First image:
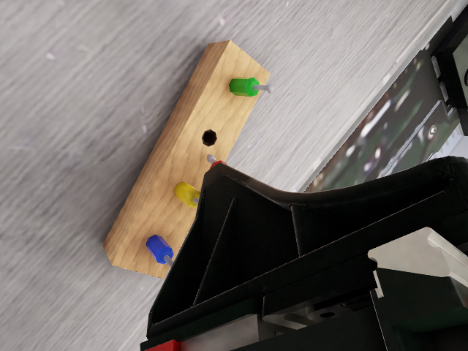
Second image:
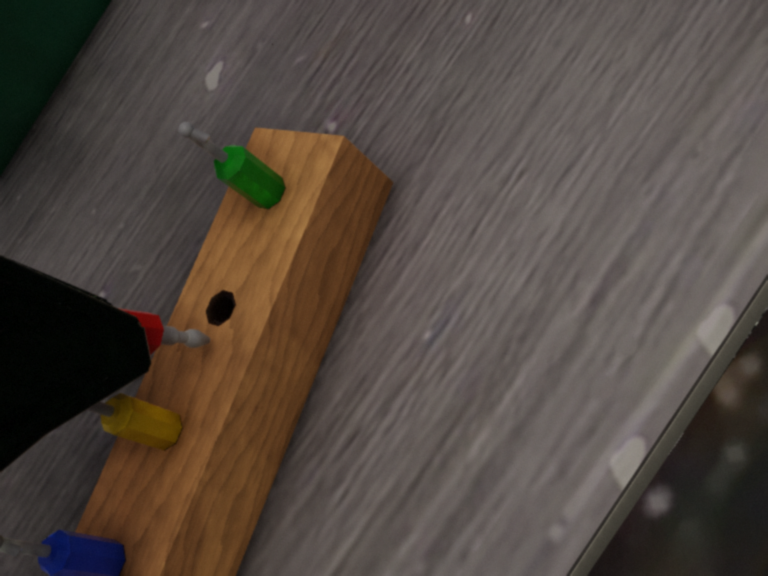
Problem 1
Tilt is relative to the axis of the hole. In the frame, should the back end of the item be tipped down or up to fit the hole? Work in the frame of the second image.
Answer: up
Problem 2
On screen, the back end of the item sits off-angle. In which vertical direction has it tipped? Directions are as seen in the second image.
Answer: Down
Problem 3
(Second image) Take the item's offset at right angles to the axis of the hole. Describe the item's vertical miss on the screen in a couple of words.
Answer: Too far down
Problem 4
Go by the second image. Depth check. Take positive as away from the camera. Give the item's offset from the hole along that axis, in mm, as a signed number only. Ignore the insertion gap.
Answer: -4.2
